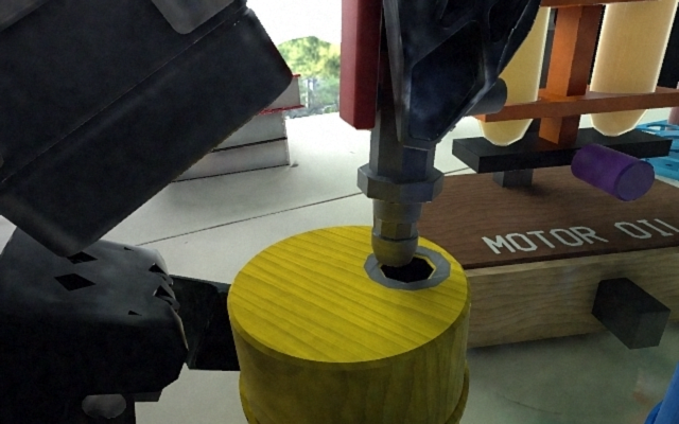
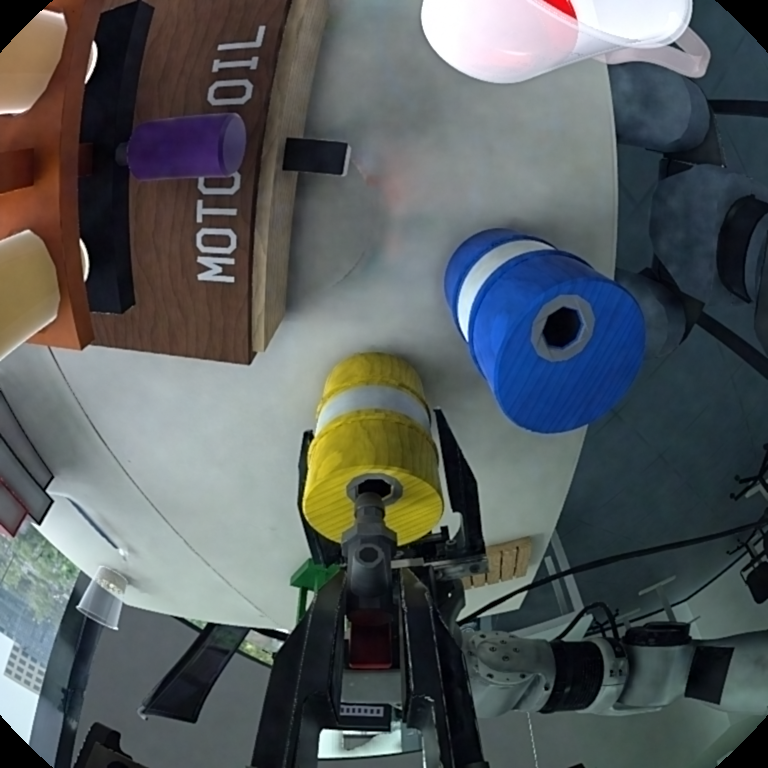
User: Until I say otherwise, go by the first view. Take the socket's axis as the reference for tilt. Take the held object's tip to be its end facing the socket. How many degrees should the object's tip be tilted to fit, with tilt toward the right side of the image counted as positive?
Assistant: 4°

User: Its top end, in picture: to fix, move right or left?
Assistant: left

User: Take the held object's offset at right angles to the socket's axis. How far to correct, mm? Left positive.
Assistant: -3.6 mm

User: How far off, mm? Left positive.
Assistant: 3.6 mm

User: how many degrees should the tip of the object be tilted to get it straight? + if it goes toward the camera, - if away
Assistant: -2°
